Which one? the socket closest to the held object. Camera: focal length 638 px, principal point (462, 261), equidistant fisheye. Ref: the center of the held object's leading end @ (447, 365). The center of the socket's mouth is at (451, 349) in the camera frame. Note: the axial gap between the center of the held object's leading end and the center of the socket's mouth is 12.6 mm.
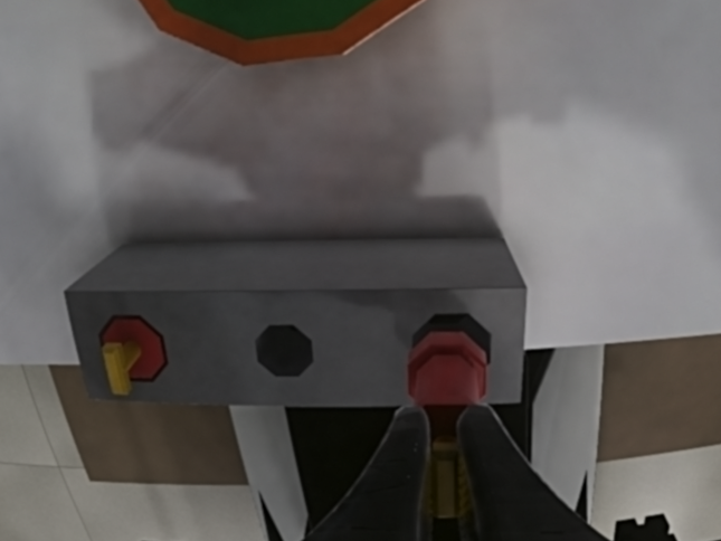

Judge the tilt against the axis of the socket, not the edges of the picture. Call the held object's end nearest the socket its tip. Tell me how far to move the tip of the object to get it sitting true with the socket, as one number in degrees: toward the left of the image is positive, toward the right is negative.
3°

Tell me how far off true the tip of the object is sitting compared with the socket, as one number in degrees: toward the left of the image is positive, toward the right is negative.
-3°

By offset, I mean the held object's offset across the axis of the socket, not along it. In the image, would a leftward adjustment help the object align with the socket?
No

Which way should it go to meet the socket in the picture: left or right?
Right

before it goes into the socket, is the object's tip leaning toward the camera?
no

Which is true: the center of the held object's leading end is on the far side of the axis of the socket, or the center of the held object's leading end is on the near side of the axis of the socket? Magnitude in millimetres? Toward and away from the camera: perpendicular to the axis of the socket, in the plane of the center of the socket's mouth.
near side, 2.2 mm

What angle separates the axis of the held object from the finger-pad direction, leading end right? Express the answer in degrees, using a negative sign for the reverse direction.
1

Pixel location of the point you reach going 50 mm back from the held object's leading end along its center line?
(445, 474)

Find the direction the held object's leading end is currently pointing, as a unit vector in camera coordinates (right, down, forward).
[-0.02, -0.25, 0.97]

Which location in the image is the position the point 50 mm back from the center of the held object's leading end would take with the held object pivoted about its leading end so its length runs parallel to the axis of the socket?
(462, 492)

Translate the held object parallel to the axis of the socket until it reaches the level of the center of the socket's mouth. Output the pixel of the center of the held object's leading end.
(444, 343)

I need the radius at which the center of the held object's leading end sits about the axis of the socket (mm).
2.8 mm
